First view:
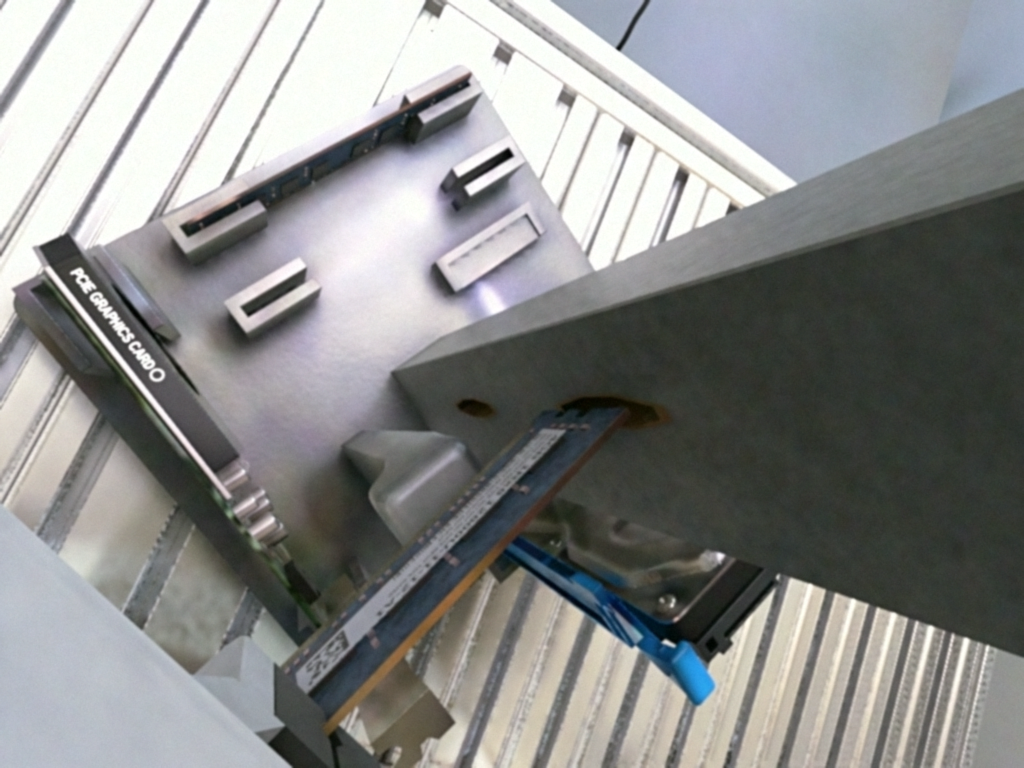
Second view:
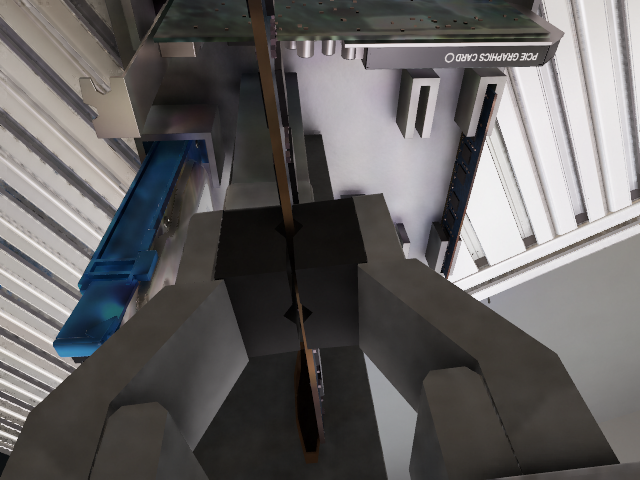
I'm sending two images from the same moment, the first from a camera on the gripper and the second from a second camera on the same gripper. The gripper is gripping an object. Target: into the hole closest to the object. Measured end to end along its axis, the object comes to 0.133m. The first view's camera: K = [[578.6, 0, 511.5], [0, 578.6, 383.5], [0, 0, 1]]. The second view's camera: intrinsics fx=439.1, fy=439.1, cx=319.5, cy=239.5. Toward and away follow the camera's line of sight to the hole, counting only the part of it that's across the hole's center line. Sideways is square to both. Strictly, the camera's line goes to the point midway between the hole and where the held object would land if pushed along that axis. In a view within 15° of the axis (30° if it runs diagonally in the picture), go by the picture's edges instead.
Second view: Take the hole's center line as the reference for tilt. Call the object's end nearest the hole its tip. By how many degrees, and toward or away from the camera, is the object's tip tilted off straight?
3 degrees, away from the camera.
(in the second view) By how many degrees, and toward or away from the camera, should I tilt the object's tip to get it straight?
3 degrees, toward the camera.
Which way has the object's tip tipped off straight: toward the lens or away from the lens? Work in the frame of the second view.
Away from the lens, by 3°.
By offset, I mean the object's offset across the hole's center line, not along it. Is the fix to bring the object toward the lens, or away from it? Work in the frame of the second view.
Away from the lens, 1 mm.
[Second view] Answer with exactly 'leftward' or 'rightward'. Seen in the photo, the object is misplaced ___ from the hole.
rightward
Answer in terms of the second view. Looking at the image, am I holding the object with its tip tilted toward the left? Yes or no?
No
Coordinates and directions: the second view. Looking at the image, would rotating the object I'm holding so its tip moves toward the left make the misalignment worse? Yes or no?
No
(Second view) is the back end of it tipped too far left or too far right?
left
